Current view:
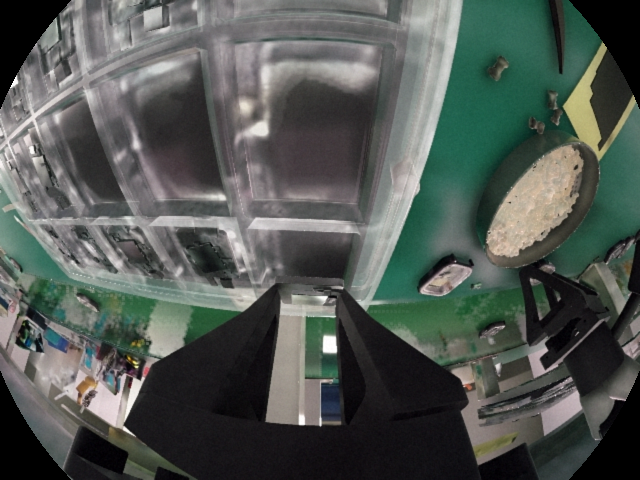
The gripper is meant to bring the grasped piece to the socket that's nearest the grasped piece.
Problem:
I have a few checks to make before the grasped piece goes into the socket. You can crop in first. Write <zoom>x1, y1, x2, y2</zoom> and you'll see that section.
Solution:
<zoom>190, 170, 450, 430</zoom>
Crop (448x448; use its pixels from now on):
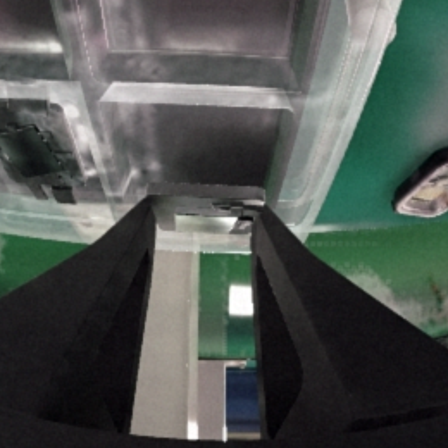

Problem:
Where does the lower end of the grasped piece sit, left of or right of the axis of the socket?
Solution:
Right

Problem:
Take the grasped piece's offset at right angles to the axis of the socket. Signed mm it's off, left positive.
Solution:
-2.6 mm

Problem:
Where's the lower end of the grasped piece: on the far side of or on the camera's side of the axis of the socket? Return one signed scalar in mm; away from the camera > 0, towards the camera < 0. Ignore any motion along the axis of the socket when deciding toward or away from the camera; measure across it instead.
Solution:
1.9

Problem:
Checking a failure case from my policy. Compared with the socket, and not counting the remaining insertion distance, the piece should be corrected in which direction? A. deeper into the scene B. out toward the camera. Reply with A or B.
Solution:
B

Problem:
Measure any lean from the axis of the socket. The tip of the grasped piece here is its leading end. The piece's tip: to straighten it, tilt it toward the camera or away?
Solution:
Away, by 14°.

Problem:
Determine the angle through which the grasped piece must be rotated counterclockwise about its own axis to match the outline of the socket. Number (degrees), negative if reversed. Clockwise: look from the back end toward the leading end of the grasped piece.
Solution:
0
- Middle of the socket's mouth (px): (197, 185)
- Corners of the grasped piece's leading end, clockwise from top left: (144, 180), (266, 186), (249, 225), (160, 221)
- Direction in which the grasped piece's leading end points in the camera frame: [0.03, -0.88, 0.48]
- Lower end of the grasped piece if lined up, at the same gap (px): (196, 203)
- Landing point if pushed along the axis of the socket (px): (205, 189)
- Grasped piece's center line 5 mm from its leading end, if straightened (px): (204, 222)
